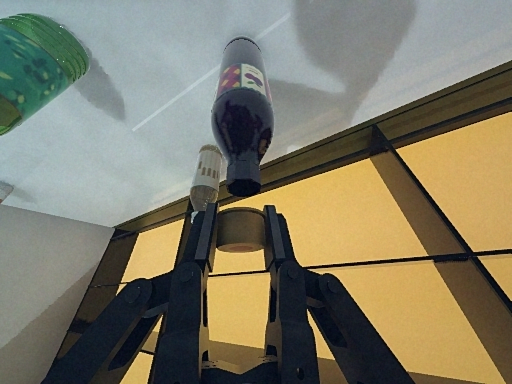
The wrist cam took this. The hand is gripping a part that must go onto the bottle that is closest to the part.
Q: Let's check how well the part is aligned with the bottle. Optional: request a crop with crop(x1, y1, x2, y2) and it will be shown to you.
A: crop(180, 160, 300, 280)
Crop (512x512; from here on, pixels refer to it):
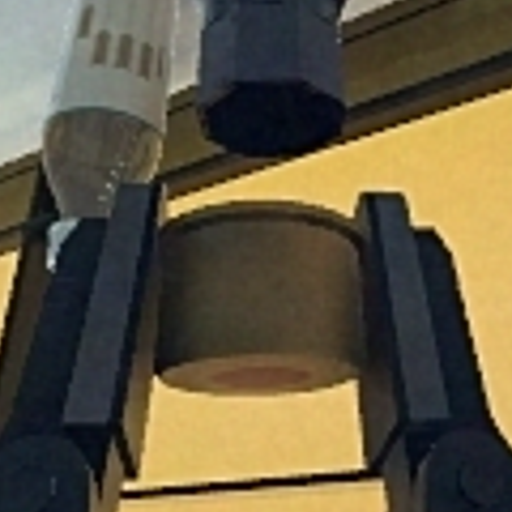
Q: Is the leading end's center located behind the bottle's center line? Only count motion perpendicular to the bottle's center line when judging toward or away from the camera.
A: Yes
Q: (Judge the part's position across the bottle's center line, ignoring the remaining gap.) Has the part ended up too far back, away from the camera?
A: Yes
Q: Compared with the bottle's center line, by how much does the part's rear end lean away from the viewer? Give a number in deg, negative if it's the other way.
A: 0
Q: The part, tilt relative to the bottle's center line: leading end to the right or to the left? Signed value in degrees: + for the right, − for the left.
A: 0
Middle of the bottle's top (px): (272, 122)
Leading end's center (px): (262, 245)
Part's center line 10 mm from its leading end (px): (261, 308)
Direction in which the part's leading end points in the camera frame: [-0.04, -0.85, 0.53]
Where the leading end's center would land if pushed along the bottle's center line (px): (263, 136)
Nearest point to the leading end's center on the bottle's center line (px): (271, 234)
